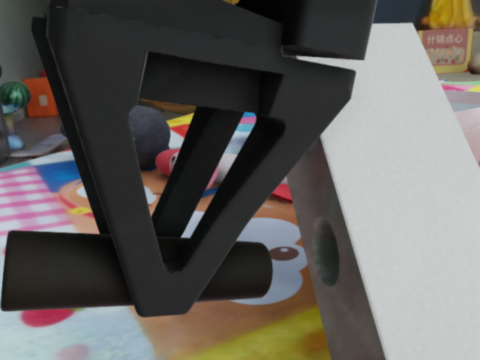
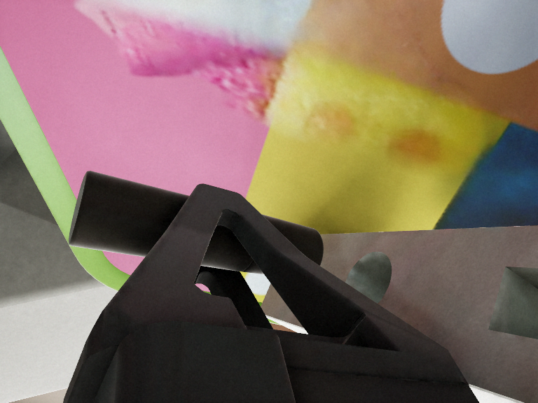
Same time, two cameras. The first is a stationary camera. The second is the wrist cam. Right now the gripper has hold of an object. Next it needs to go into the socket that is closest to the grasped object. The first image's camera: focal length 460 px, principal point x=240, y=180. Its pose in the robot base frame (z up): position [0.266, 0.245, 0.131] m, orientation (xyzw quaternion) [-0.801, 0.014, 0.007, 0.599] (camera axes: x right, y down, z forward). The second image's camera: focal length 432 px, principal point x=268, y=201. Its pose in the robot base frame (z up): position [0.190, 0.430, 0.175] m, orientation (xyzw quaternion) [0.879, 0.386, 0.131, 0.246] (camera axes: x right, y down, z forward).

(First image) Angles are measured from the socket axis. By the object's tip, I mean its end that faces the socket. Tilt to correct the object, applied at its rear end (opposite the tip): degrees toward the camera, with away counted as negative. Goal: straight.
-15°
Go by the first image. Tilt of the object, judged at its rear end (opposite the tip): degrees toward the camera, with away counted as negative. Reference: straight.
15°
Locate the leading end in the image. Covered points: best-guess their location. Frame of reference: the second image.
x=308, y=254
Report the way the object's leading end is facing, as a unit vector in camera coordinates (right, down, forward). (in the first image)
[0.90, 0.08, 0.42]
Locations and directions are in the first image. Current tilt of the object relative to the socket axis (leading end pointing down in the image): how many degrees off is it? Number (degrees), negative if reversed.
7
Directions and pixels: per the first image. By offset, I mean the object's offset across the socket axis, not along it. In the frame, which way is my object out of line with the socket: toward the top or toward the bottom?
bottom
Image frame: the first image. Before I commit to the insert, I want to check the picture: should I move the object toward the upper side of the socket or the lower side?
Move it toward the upper side in the picture.
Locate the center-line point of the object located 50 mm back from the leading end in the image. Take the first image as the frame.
x=102, y=270
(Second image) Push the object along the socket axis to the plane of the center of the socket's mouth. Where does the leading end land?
x=359, y=282
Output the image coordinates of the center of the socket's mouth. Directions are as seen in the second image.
x=366, y=281
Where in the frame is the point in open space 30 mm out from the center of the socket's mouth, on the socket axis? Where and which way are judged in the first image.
x=239, y=262
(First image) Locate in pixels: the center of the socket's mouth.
x=324, y=251
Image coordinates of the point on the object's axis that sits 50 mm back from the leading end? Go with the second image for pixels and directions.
x=167, y=225
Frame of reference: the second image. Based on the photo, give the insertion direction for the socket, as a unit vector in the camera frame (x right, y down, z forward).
[0.81, 0.48, 0.34]
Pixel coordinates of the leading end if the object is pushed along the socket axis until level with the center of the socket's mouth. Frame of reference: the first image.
x=327, y=260
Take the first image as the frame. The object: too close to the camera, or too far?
Too close
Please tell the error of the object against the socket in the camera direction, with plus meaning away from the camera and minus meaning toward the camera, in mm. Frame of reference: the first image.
-2 mm
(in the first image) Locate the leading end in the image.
x=260, y=269
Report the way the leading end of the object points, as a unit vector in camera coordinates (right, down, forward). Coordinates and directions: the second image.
[0.87, 0.22, 0.44]
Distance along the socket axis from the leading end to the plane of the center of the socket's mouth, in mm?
24 mm
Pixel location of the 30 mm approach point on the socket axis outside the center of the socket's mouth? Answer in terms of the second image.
x=300, y=243
